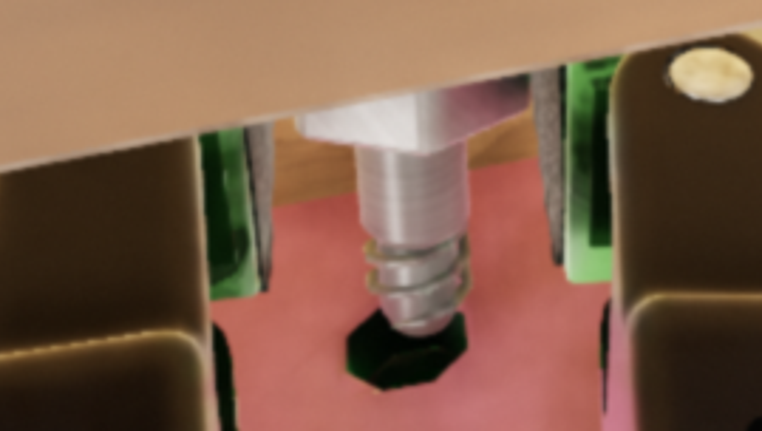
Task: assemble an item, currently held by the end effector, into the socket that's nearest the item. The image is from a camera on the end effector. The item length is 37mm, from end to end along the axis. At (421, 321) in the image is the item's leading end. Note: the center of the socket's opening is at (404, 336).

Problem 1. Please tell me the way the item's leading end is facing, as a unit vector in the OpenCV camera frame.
[0.03, 0.93, 0.36]
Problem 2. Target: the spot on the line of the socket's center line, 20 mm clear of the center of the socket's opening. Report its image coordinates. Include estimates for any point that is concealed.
(361, 165)
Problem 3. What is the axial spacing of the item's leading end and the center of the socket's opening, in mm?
2 mm
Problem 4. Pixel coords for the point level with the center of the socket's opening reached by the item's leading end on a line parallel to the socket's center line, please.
(425, 336)
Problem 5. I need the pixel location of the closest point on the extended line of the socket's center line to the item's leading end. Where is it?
(400, 321)
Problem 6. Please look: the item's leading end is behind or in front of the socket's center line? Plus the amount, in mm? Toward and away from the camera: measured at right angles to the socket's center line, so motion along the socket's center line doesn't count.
in front, 1 mm
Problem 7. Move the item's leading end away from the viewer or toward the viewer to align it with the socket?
away
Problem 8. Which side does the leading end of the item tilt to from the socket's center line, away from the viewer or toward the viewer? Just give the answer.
toward
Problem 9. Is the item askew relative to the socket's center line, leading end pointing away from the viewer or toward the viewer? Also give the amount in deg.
toward, 6 degrees
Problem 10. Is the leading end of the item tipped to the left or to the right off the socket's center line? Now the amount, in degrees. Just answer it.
left, 9 degrees
